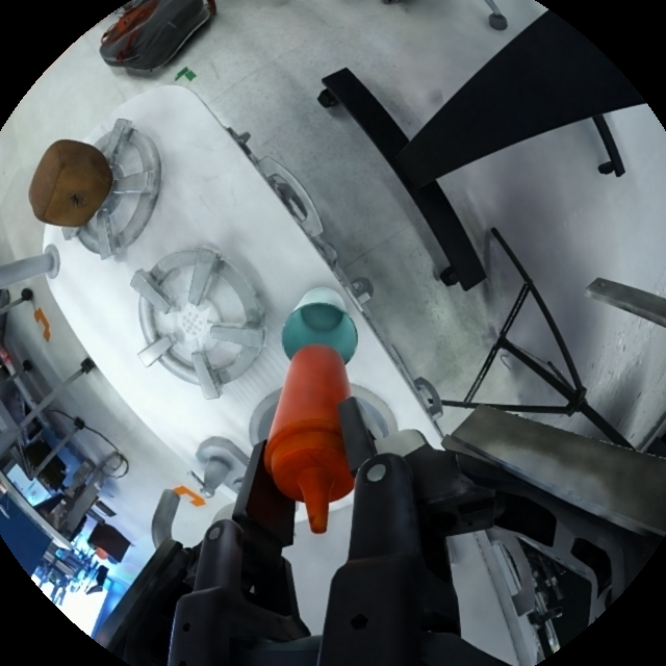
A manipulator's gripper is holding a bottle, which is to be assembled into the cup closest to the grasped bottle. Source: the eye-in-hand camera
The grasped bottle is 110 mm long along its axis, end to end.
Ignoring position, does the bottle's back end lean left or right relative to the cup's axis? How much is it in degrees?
Right, 1°
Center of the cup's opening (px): [319, 340]
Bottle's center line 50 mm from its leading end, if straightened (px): [312, 422]

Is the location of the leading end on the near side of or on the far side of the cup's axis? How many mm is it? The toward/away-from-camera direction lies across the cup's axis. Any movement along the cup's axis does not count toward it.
Far side, 17.0 mm
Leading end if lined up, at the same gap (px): [318, 344]

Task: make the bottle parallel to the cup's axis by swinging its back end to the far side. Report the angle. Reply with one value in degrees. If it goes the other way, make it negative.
6

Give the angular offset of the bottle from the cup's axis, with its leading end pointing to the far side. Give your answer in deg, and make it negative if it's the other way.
6
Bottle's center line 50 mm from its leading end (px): [316, 412]
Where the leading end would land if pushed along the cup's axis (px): [317, 365]
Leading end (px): [317, 369]
